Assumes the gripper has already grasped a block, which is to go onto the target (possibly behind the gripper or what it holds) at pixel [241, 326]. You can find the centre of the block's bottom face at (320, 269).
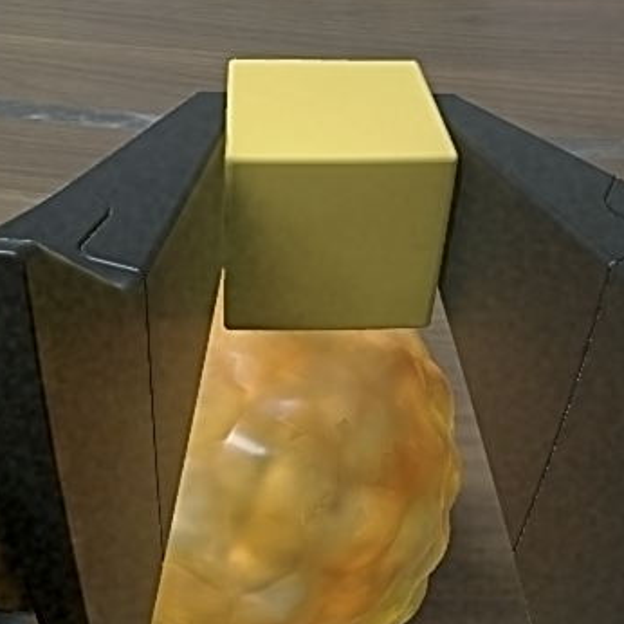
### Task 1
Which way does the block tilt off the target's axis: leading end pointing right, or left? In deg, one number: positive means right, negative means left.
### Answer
-1
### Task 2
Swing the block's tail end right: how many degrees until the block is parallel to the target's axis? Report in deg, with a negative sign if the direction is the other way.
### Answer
-1
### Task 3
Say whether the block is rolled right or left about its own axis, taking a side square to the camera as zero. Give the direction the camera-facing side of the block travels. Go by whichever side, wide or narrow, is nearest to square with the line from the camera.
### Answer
right
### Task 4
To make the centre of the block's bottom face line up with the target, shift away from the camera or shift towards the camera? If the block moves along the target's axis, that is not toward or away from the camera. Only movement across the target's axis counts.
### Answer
away
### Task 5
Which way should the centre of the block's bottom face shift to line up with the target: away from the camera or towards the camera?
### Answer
away
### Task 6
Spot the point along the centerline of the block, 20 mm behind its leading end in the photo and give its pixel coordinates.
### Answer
(331, 137)
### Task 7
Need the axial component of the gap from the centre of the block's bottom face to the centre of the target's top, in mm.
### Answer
22.2 mm
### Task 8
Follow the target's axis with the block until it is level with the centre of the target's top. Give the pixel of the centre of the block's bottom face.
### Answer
(312, 389)
